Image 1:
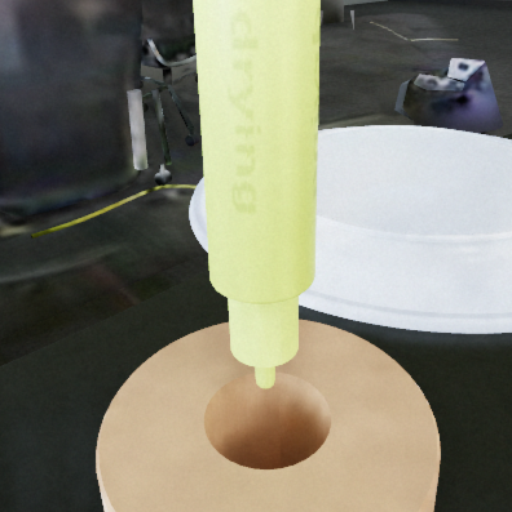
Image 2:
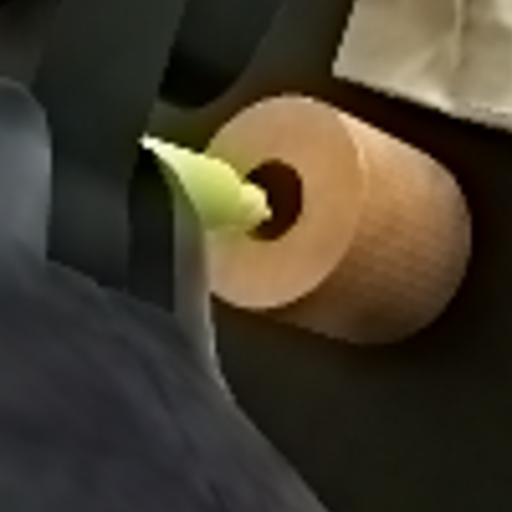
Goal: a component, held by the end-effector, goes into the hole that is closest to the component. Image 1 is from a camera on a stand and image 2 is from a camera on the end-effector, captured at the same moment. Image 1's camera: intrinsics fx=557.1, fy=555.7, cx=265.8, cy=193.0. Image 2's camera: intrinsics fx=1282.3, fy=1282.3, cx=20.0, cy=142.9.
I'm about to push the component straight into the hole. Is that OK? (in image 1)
Not yet. Swing the component's tail end 2.0° to the near side, pivoting on its leading end. Move the component 3.9 mm to the near side. Then slide it straight in.
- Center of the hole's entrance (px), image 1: [267, 415]
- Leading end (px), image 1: [265, 386]
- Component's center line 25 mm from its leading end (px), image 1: [261, 230]
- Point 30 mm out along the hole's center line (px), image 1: [261, 222]
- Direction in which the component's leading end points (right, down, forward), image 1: [0.02, 0.93, 0.37]
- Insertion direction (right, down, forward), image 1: [0.03, 0.92, 0.40]
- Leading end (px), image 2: [268, 215]
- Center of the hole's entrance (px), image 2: [268, 201]
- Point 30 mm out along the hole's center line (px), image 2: [175, 163]
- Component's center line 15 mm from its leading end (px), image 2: [223, 200]
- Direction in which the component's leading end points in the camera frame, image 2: [0.73, 0.24, 0.65]
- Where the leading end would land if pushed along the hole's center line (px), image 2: [273, 217]
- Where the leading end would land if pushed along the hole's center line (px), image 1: [266, 395]

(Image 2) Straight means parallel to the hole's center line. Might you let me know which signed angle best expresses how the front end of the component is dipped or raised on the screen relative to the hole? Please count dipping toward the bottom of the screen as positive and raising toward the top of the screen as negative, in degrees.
-1.7°

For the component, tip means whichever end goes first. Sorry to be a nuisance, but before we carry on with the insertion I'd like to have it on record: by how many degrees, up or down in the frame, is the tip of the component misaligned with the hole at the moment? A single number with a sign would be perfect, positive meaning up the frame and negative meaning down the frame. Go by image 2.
+1.7°
